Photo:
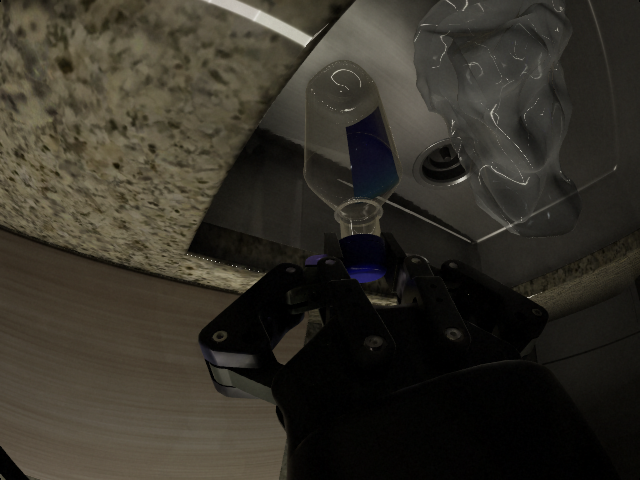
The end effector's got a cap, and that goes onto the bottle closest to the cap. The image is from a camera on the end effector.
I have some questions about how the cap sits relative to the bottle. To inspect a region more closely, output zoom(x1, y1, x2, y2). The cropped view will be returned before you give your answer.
zoom(310, 200, 410, 300)
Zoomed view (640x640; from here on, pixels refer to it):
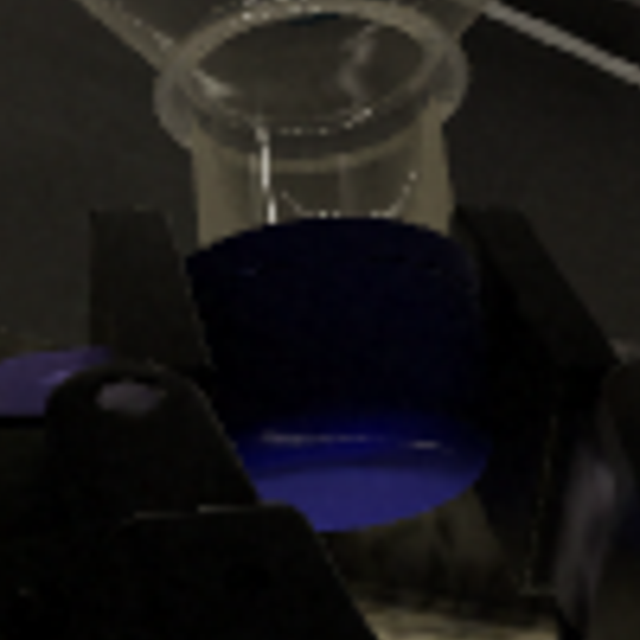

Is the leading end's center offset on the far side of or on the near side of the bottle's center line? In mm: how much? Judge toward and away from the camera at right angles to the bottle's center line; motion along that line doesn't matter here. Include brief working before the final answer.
Leading end at [317, 289], bottle at [331, 272]
Gap along the axis ≈ 4.3 mm
Pushed straight on, it lands at [313, 248]
Its miss has a component of 25.5 px to the near side
Scale that way ≈ 4.71 px/mm
Offset = 25.5 / 4.71 = 5.4 mm
=> Near side, 5.4 mm

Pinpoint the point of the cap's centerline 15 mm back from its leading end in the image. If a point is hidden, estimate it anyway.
[331, 439]

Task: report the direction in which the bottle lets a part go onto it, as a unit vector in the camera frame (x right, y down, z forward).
[-0.02, -0.89, 0.46]

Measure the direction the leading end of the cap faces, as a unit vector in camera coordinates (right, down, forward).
[-0.03, -0.89, 0.45]
